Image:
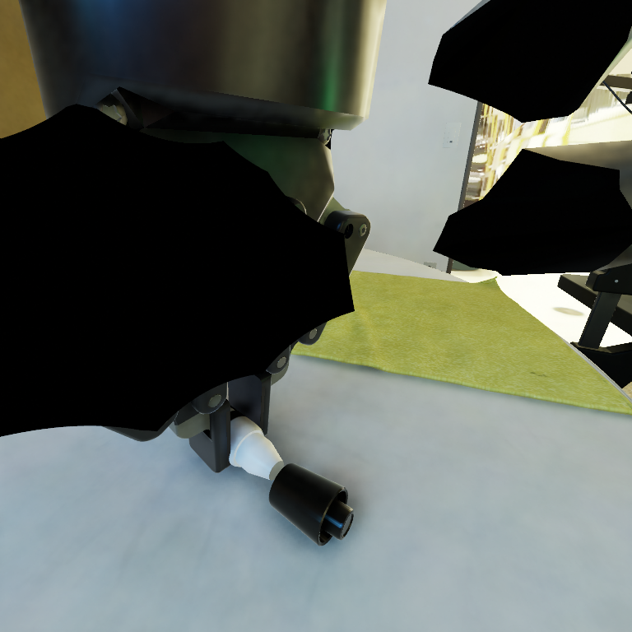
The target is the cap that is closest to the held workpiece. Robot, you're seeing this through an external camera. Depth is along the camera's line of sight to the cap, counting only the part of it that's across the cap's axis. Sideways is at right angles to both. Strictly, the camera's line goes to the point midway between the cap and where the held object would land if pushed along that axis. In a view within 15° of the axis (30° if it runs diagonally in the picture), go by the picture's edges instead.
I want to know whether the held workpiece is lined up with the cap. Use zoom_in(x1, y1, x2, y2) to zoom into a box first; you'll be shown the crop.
zoom_in(210, 420, 330, 540)
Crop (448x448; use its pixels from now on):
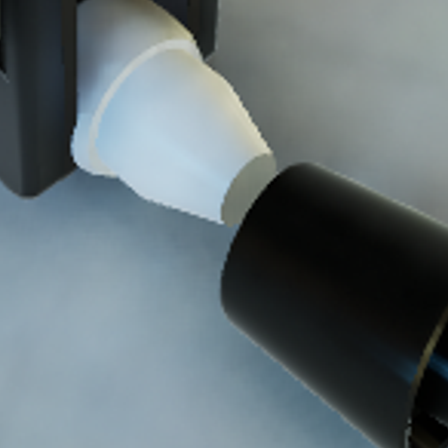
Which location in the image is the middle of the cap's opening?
(273, 239)
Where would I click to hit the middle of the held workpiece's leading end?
(248, 189)
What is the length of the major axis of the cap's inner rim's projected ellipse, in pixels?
161 px
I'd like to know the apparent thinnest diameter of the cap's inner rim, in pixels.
63 px
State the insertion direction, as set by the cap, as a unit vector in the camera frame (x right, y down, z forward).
[0.82, 0.23, -0.52]
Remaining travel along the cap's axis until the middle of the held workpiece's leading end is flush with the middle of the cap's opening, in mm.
5.5 mm
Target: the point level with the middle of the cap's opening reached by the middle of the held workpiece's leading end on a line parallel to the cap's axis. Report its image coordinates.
(289, 214)
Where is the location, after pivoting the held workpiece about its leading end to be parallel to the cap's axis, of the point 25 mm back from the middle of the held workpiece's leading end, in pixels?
(83, 87)
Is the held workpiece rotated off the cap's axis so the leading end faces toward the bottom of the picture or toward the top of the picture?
down
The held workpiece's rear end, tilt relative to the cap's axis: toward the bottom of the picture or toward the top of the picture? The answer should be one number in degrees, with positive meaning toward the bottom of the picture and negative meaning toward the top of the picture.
-6
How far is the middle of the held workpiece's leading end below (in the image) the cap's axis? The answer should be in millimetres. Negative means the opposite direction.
-2.8
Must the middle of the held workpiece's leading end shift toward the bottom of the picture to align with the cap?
yes
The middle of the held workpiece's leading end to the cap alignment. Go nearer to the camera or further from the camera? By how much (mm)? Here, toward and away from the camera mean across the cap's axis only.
nearer, 0.5 mm
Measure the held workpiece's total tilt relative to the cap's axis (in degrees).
6°
